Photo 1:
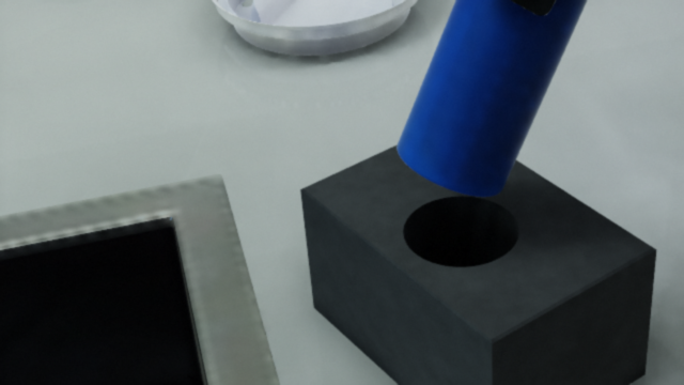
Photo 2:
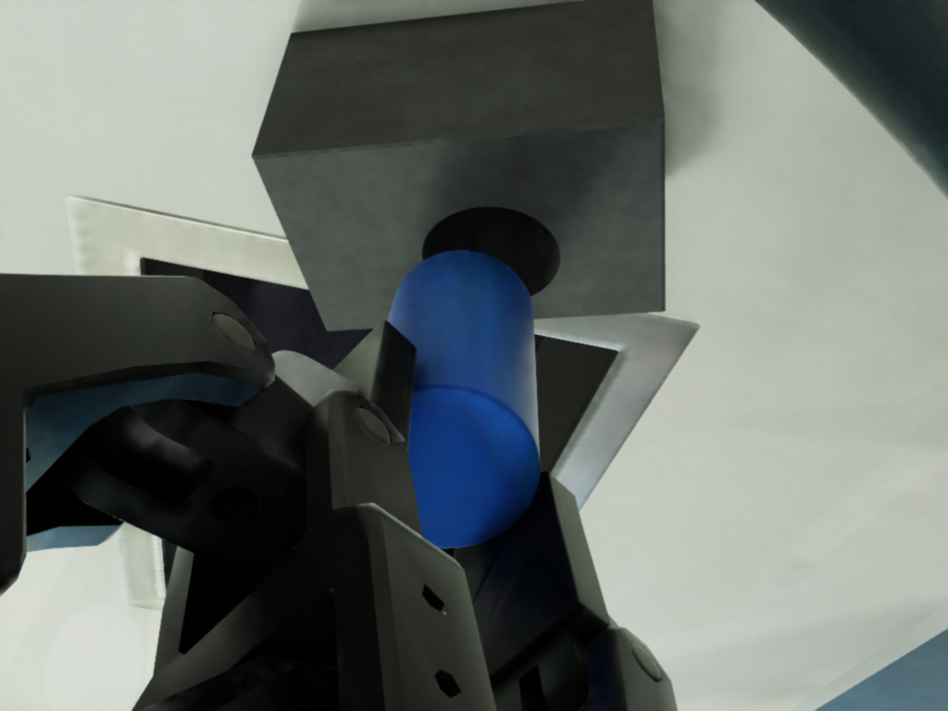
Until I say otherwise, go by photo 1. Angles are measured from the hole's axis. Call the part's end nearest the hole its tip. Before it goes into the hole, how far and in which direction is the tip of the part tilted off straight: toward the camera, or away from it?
12° toward the camera
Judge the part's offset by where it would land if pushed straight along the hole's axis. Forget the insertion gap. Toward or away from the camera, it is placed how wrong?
Too far away from the camera
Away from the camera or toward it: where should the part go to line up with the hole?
Toward it
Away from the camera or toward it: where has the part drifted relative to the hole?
Away from it
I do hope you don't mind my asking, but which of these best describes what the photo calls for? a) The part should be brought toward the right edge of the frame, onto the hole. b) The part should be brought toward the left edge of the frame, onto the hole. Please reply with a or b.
a
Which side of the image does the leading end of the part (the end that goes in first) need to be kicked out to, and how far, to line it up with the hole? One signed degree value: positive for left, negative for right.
-23°
